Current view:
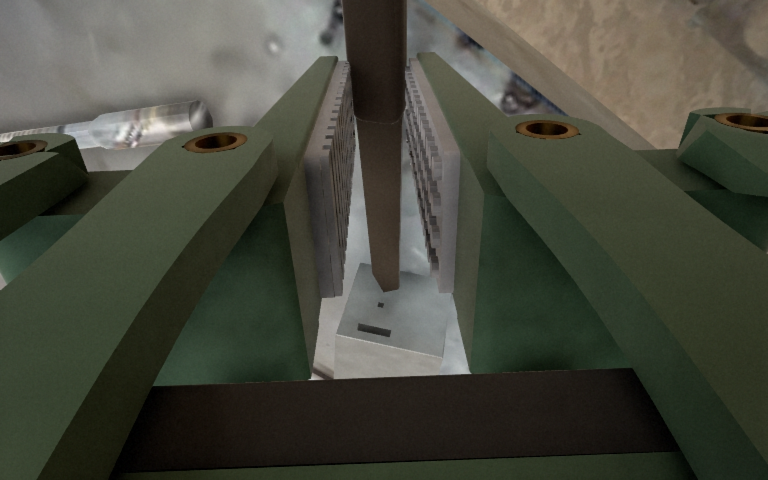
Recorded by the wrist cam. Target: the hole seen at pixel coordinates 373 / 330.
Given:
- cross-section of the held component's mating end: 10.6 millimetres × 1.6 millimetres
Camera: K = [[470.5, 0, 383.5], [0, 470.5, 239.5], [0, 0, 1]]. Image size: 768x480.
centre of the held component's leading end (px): (386, 291)
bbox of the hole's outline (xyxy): [356, 323, 391, 337]
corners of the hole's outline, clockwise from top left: (358, 323), (391, 330), (389, 337), (356, 330)
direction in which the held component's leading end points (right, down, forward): [0.03, 0.69, 0.72]
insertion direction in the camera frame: [-0.09, 0.74, 0.66]
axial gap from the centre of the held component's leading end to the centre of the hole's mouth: 3 mm
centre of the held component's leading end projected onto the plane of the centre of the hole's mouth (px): (385, 296)
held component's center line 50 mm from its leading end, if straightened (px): (401, 184)
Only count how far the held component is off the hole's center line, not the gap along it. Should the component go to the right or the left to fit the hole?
It should go to the left.
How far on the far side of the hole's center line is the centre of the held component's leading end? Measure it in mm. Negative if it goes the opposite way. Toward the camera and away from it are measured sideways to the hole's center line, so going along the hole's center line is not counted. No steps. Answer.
17
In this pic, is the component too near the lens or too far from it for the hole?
Too far
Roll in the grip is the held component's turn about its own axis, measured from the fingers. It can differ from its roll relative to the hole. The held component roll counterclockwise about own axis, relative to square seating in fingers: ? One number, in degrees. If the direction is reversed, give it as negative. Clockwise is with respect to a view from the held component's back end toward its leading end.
-18
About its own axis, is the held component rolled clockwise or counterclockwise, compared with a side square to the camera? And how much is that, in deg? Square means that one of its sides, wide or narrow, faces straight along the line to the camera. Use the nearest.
clockwise, 19 degrees
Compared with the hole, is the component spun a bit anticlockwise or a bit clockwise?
clockwise
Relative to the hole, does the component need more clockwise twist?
No.
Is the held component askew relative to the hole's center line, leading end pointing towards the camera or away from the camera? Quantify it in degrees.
away, 5 degrees
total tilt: 8 degrees
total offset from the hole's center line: 17 mm
